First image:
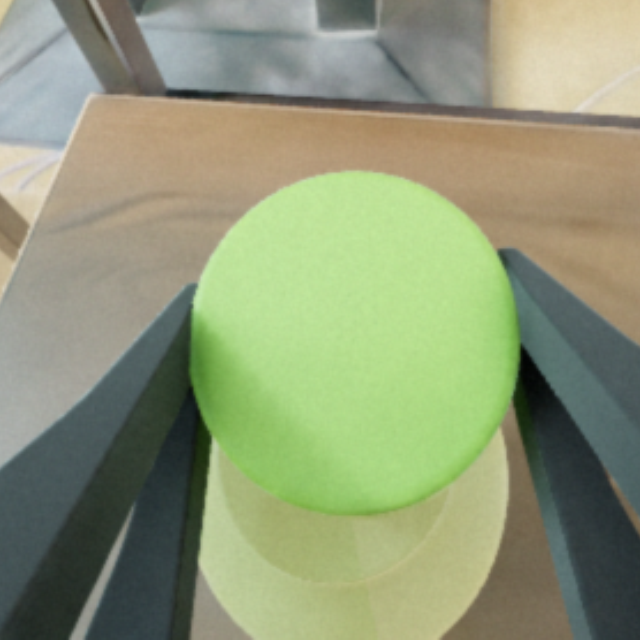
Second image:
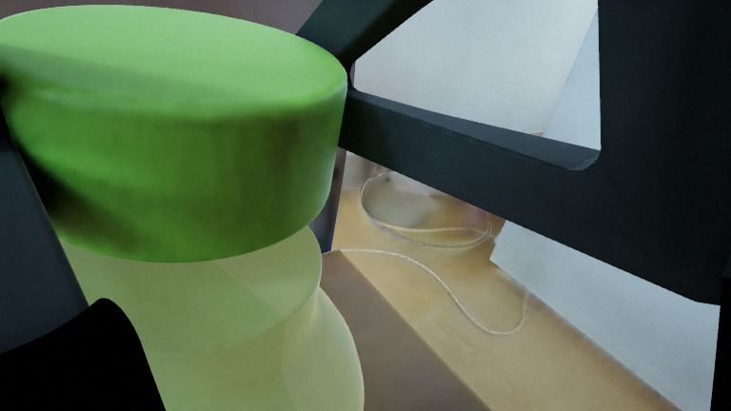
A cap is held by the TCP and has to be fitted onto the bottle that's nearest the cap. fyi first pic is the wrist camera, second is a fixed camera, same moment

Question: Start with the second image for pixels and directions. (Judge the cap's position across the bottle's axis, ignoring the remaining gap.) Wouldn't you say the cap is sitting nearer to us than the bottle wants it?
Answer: No

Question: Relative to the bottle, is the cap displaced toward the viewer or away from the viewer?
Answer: Away from the viewer

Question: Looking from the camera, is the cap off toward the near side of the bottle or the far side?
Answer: Far side

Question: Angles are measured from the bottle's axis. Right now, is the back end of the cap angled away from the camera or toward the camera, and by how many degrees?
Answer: Toward the camera, 2 degrees

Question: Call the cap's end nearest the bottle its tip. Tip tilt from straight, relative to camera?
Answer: 2° away from the camera.
